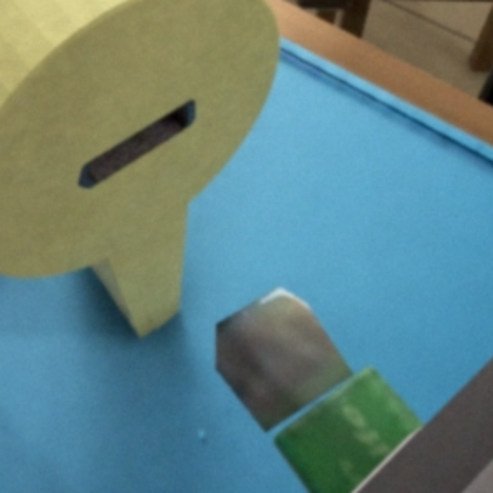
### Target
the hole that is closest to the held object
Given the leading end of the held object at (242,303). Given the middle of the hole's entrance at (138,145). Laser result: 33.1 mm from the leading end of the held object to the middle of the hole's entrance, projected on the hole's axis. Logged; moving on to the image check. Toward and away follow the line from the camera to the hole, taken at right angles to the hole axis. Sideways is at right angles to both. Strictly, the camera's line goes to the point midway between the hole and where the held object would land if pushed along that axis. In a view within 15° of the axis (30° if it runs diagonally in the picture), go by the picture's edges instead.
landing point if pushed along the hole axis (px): (137,176)
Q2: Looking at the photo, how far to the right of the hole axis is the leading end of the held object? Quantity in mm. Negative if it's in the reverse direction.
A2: -4.5
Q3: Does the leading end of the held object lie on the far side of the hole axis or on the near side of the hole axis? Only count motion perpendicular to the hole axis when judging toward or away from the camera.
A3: far side
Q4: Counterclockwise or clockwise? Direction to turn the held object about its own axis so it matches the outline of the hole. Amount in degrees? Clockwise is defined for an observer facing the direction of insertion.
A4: 0°
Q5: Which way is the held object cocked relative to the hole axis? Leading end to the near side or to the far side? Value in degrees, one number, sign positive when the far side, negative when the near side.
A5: -8
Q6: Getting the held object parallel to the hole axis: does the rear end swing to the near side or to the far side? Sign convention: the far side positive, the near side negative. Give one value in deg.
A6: -8
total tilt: 8°
